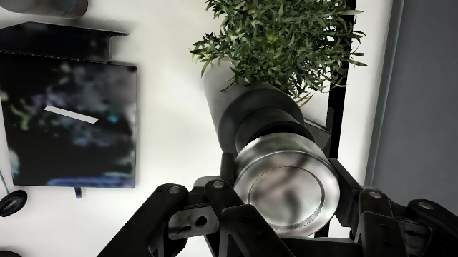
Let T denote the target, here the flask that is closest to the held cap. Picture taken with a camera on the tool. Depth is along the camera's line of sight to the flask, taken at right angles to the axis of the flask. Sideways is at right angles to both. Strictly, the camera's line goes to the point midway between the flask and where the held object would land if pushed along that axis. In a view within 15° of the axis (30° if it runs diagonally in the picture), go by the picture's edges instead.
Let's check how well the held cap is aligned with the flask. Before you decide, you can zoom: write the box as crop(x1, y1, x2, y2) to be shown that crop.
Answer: crop(190, 30, 370, 210)
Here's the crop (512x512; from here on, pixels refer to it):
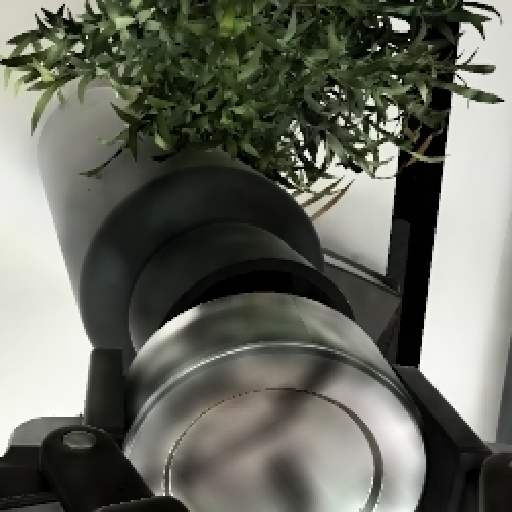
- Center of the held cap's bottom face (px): (253, 417)
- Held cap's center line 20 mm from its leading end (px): (270, 475)
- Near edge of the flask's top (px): (200, 278)
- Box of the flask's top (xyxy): [149, 258, 360, 453]
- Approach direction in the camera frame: [-0.15, -0.34, 0.93]
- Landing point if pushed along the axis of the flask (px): (229, 379)
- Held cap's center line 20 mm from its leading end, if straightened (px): (288, 471)
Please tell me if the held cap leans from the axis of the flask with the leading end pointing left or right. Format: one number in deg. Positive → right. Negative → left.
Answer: 8.9
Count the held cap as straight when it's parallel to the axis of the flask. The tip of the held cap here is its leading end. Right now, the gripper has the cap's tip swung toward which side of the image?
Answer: Right
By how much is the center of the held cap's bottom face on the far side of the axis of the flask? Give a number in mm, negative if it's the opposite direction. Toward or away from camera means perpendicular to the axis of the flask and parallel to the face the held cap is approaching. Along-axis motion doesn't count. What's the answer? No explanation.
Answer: 0.1
